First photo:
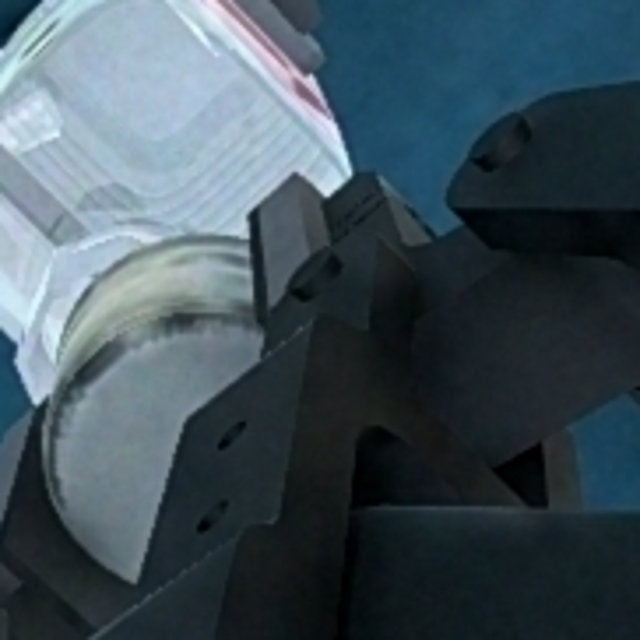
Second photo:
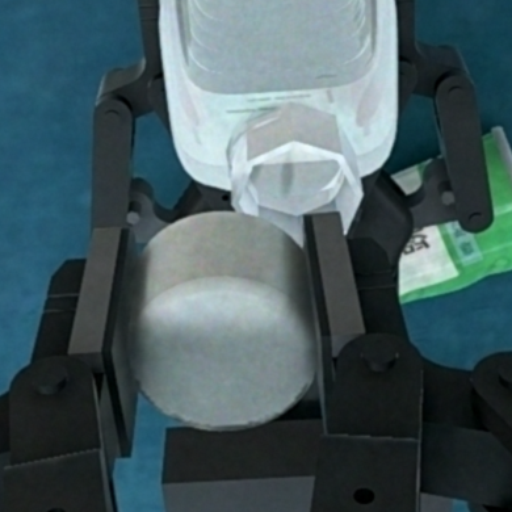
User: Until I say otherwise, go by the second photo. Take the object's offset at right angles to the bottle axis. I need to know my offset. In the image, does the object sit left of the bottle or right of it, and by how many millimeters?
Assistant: Left of it, 14.5 mm
